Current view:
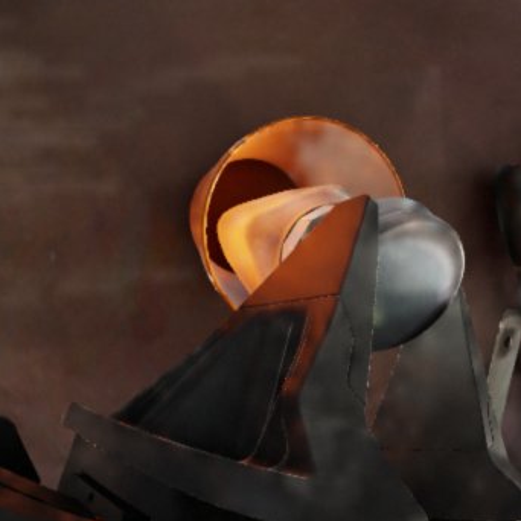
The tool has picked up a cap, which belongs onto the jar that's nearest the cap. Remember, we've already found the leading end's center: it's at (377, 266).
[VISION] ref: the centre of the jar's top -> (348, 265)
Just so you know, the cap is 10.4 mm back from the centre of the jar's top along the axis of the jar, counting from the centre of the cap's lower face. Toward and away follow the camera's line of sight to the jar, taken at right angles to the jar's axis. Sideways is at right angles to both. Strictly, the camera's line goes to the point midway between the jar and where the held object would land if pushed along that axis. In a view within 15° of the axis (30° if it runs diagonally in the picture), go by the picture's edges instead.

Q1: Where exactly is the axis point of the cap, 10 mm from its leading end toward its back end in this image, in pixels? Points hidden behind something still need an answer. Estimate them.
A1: (395, 285)
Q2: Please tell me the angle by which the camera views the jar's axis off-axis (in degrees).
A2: 29°
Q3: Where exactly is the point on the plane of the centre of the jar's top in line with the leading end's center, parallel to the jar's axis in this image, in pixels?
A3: (359, 261)
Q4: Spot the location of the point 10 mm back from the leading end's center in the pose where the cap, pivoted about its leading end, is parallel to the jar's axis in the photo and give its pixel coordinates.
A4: (398, 271)
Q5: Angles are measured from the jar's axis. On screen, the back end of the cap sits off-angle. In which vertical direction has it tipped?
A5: Down
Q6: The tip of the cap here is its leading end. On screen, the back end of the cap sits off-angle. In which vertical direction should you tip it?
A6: Up
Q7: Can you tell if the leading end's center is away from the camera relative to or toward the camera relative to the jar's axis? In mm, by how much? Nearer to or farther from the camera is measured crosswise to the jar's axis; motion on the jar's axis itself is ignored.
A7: Away, 3 mm
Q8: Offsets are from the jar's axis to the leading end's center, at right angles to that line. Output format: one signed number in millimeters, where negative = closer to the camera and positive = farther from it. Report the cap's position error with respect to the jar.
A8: 3
